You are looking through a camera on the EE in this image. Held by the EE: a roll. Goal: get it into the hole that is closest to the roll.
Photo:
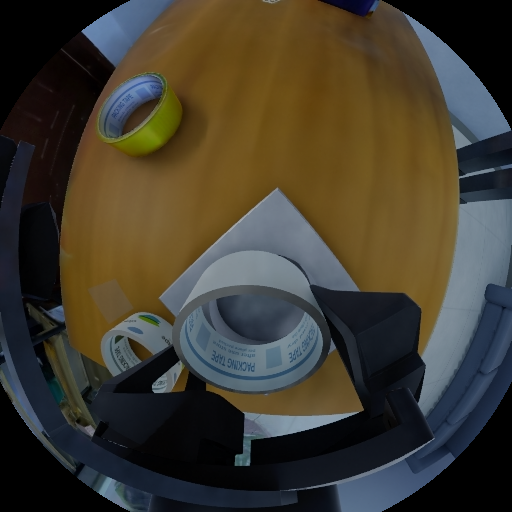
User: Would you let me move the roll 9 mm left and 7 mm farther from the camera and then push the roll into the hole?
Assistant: Not yet. That move goes the wrong way. Tilt the roll's rear end 13° closer to the camera, pivoting on its leading end. Move the roll 9 mm right and 7 mm farther from the camera. Then guide it straight in.
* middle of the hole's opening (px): (265, 310)
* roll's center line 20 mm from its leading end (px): (252, 325)
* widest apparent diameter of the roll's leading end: 117 px
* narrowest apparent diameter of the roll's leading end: 98 px
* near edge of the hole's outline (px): (263, 253)
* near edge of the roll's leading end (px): (249, 250)
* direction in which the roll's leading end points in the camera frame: [0.02, -0.34, 0.94]
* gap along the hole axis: 12 mm
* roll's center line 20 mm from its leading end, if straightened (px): (252, 319)
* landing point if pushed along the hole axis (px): (253, 302)
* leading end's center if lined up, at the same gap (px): (266, 316)
